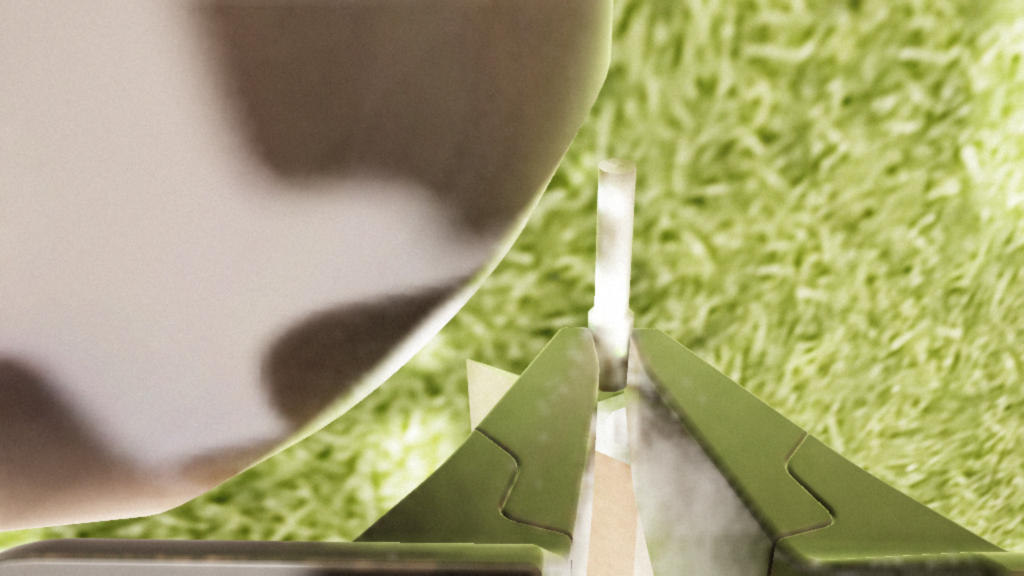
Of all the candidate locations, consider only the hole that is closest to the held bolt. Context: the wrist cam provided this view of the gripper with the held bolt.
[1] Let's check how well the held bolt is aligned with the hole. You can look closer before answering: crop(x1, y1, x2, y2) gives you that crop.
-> crop(460, 140, 830, 510)
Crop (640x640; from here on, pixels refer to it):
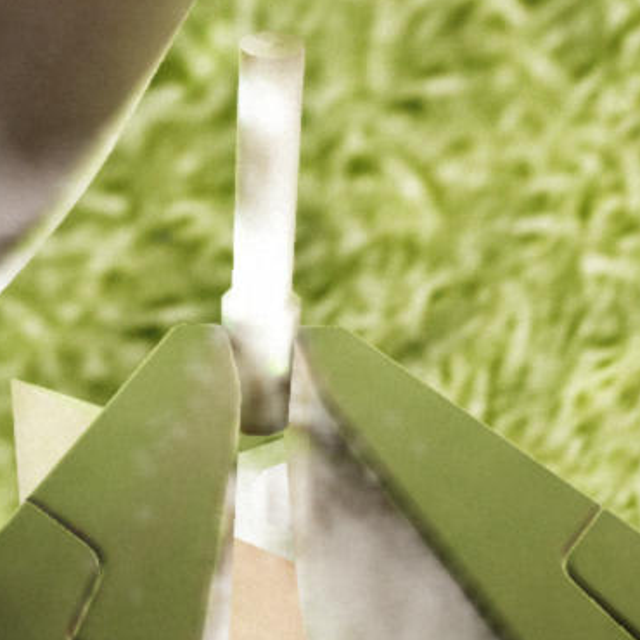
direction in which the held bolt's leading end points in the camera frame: [0.03, 0.84, 0.54]
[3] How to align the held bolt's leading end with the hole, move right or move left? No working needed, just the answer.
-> right
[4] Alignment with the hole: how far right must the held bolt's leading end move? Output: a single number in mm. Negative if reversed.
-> 4
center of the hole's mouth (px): [307, 496]
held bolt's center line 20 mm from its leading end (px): [266, 189]
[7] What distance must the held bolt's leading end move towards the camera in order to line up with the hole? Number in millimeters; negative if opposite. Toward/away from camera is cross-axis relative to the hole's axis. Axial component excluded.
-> 3
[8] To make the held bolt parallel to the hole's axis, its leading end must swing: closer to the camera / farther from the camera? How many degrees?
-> 0°
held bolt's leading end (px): [256, 411]
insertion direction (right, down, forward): [0.03, 0.85, 0.53]
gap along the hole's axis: 5 mm
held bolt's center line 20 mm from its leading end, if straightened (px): [265, 188]
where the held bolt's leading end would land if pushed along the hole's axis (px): [254, 464]
